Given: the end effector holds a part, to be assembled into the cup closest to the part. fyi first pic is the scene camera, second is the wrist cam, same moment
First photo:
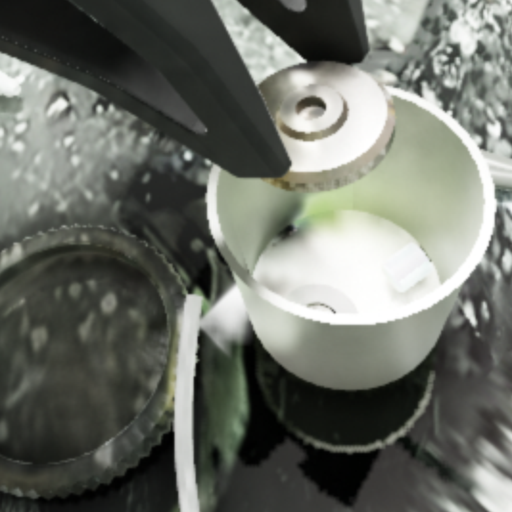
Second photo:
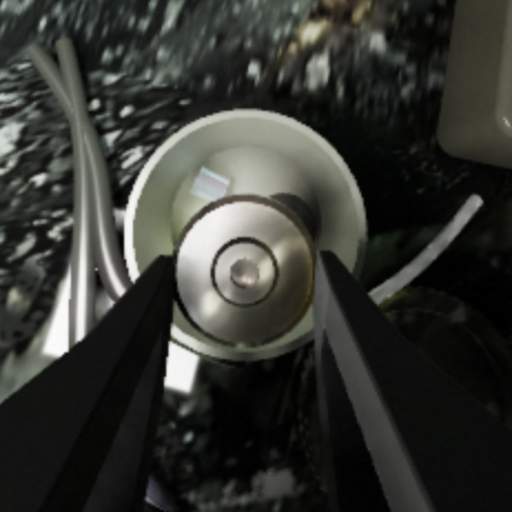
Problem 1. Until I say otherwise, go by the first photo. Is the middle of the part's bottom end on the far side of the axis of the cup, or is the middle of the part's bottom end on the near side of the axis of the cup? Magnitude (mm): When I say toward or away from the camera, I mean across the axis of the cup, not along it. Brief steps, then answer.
Leading end at [314, 131], cup at [345, 189]
Gap along the axis ≈ 16.1 mm
Pushed straight in, it lands at [317, 174]
Its miss has a component of 14.4 px to the far side
Scale that way ≈ 3.93 px/mm
Offset = 14.4 / 3.93 = 3.7 mm
Answer: Far side, 3.7 mm
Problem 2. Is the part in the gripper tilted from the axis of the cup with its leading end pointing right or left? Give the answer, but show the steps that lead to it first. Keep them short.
Leading end at [314, 131]
10 mm back along its center line: [309, 97]
If it were straight, that would be at [313, 99]
The difference has a component of 4.5 px left
At about 5.41 px/mm, that's 4.5 / 5.41 = 0.8 mm
Its rear end leans asin(0.8 / 10) = 5° that way, so its leading end points right
Answer: Right
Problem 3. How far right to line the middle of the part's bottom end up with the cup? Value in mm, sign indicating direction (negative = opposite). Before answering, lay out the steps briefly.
Leading end at [314, 131], cup at [345, 189]
Gap along the axis ≈ 16.1 mm
Pushed straight in, it lands at [317, 174]
Its miss has a component of 28.5 px left
Scale that way ≈ 4.72 px/mm
Offset = 28.5 / 4.72 = 6.0 mm
Answer: 6.0
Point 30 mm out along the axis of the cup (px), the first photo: [347, 100]
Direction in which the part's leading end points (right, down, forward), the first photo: [0.21, 0.61, 0.76]
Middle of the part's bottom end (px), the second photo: [244, 266]
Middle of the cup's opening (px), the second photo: [246, 229]
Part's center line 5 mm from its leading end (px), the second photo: [244, 271]
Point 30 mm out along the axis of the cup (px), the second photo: [246, 235]
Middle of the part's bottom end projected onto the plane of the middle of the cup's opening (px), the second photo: [245, 259]
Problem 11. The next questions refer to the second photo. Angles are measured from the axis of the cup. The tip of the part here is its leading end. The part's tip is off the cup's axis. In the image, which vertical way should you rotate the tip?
Down
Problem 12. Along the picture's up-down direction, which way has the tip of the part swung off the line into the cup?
Upward
